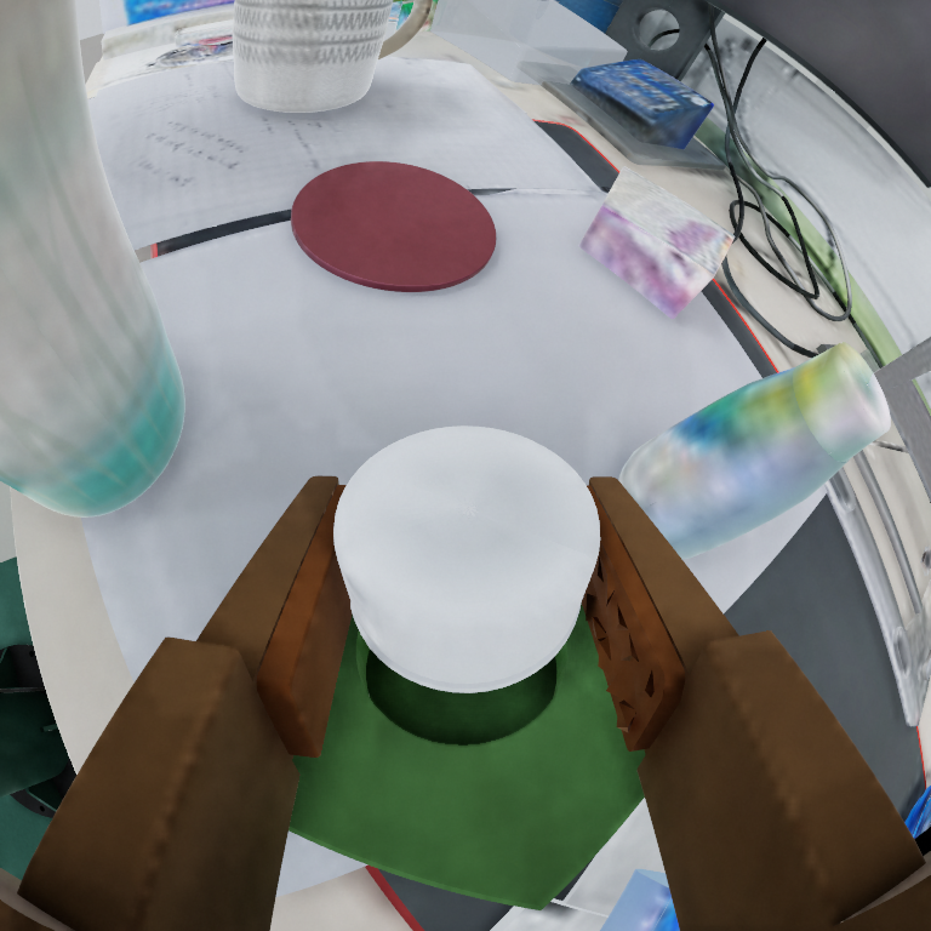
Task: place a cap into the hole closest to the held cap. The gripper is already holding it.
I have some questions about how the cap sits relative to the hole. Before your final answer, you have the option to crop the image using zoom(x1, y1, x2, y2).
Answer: zoom(260, 500, 680, 920)
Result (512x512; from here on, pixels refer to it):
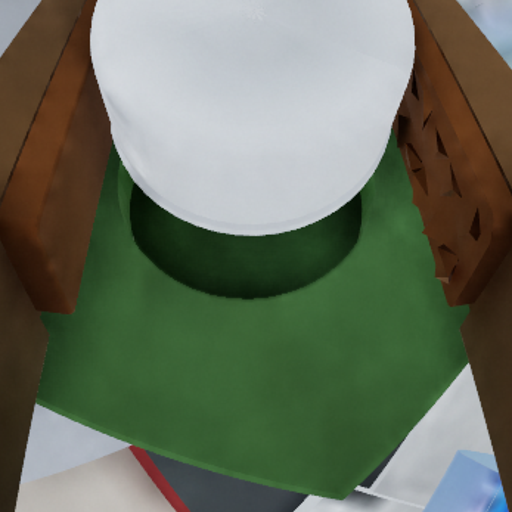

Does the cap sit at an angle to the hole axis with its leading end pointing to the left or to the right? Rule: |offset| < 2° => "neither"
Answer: neither

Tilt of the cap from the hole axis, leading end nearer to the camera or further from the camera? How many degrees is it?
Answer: further, 3°

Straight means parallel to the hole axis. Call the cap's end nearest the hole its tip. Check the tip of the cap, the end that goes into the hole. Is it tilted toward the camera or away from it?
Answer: Away from it

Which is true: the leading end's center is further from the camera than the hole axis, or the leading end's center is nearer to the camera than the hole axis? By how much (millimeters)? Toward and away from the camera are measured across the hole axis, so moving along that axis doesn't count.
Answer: further, 0.6 mm

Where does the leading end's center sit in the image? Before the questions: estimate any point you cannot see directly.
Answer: (250, 104)

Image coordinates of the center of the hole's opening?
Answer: (246, 175)

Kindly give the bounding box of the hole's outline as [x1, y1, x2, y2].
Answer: [117, 73, 374, 298]

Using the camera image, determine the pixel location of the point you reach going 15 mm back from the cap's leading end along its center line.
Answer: (253, 17)

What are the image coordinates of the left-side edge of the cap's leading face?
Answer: (113, 99)

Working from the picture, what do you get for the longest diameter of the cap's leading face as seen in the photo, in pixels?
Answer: 277 px

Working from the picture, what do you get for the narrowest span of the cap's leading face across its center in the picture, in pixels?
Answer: 236 px

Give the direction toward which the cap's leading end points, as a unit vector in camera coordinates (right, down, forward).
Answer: [-0.02, 0.71, 0.70]

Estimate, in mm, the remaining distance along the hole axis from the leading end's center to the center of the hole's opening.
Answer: 16.3 mm

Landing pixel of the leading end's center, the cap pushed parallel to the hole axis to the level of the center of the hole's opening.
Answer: (249, 171)
